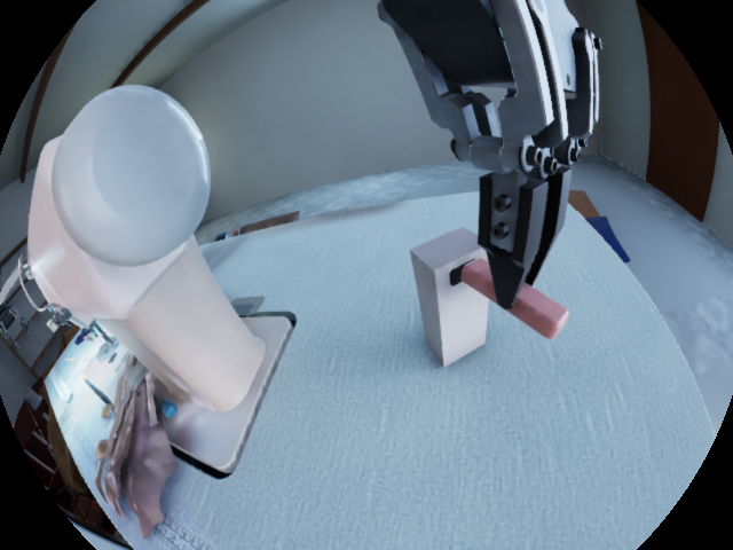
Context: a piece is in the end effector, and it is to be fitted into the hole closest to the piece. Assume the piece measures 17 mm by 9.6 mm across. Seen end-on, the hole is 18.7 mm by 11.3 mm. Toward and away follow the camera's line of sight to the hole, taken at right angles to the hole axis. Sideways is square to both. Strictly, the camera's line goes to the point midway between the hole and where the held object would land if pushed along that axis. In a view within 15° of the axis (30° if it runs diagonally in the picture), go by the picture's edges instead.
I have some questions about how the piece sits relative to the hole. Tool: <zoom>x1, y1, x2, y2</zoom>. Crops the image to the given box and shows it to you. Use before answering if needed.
<zoom>410, 210, 590, 390</zoom>
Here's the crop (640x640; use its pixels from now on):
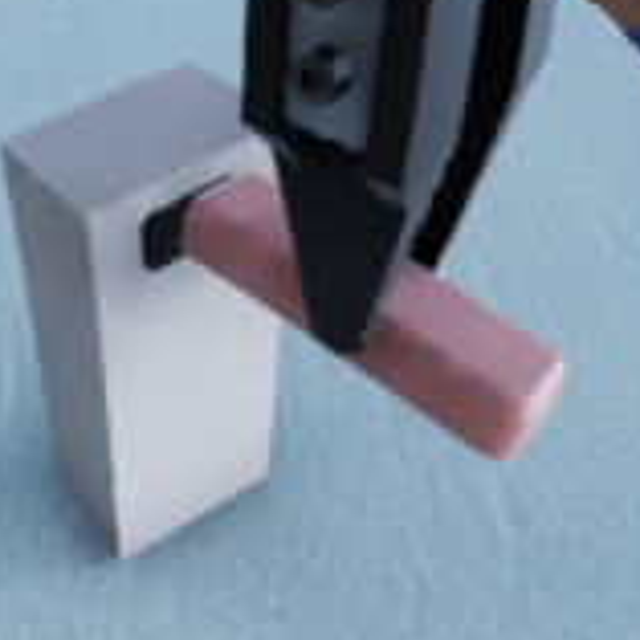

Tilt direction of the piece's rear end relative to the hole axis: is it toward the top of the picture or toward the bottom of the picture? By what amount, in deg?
up, 6 deg

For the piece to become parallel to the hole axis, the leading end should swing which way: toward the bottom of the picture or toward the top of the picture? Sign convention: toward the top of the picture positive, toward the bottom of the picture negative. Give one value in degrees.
+6

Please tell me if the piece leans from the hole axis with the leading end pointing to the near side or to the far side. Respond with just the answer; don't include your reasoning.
near side

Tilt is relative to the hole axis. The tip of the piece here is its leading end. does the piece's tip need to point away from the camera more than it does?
yes

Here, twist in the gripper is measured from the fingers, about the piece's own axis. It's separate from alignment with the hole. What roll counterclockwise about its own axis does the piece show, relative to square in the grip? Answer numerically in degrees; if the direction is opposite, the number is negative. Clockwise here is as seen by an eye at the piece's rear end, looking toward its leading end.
-7

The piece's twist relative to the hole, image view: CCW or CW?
CW

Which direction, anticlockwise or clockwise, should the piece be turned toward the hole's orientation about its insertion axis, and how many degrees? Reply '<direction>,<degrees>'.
anticlockwise,11
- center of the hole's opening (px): (191, 223)
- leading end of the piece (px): (211, 206)
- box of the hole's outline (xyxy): [138, 169, 238, 277]
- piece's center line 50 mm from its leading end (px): (494, 384)
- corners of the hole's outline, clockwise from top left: (138, 217), (237, 169), (238, 228), (143, 277)
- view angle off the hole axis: 50 deg
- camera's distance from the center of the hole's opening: 14.5 cm
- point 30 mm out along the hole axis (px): (324, 334)
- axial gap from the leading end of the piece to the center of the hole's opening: 1.4 mm
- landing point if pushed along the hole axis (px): (205, 201)
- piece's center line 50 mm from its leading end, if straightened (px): (458, 407)
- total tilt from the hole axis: 12 deg
